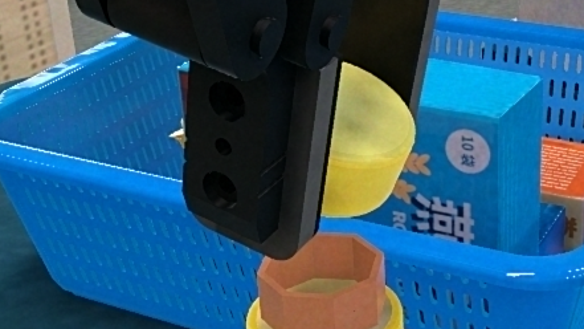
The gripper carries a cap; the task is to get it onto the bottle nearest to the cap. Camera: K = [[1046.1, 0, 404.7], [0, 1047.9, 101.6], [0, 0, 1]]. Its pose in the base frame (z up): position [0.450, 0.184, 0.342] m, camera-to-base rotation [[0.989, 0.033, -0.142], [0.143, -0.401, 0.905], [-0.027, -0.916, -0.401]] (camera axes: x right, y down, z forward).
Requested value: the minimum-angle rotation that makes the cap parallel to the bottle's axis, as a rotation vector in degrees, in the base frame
[-8, -23, 0]
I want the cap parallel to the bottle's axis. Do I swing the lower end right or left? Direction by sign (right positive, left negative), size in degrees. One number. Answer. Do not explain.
20
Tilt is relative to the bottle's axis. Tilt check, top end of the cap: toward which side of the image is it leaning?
Right
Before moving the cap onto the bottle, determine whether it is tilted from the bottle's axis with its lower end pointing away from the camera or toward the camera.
away
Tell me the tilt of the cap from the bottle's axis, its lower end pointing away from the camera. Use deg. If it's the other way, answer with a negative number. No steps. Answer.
14
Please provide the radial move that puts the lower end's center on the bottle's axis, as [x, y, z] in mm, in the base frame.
[-0.2, 0.5, 0.0]
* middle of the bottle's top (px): (321, 263)
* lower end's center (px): (314, 163)
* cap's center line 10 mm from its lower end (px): (331, 120)
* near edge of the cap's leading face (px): (311, 218)
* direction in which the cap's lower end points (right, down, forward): [-0.34, 0.77, 0.54]
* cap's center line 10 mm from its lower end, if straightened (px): (310, 112)
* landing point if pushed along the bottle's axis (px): (321, 264)
